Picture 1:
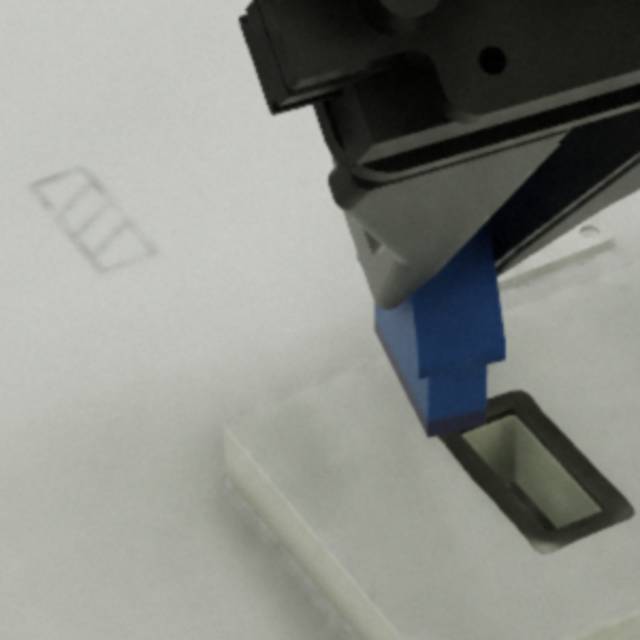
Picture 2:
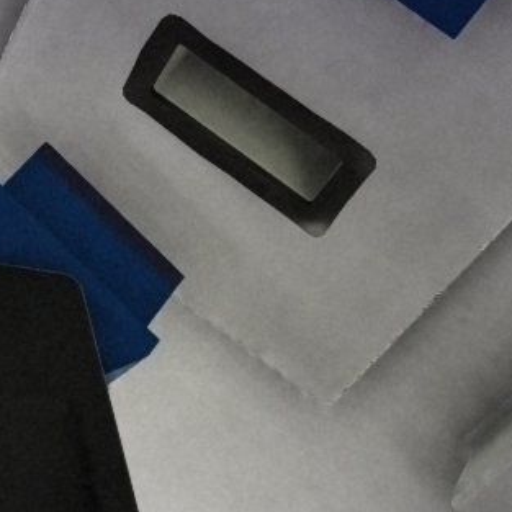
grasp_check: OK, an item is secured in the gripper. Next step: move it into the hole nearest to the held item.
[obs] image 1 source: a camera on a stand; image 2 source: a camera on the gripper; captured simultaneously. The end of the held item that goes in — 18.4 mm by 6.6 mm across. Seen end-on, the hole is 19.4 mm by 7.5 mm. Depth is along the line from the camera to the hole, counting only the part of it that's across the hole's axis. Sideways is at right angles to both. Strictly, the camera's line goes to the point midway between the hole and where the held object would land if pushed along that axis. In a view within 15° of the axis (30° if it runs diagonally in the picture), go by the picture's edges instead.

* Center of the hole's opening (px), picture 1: x=530, y=468
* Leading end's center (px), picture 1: x=429, y=377
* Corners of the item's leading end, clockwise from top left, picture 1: x=373, y=330, x=431, y=318, x=486, y=424, x=427, y=437
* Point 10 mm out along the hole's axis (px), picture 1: x=530, y=399
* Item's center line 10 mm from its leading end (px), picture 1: x=429, y=305
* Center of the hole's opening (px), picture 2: x=243, y=125
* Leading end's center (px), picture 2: x=97, y=225
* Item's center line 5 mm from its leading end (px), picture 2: x=72, y=253
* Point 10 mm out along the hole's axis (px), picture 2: x=199, y=180
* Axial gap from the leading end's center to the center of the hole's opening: 13.3 mm
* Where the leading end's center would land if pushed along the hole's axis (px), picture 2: x=159, y=154
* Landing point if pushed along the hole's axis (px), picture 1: x=431, y=470
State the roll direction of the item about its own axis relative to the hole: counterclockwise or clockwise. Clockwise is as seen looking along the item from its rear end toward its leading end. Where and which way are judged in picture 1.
Clockwise
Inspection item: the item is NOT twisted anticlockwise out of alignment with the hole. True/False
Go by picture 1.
True
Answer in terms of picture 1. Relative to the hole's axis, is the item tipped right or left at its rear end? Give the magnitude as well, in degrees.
Right, 1°
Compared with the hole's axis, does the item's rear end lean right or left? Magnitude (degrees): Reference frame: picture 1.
Right, 1°
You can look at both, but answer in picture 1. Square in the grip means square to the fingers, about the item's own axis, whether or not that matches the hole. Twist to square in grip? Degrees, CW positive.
-6°
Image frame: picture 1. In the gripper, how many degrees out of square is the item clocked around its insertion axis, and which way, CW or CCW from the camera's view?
6° CW
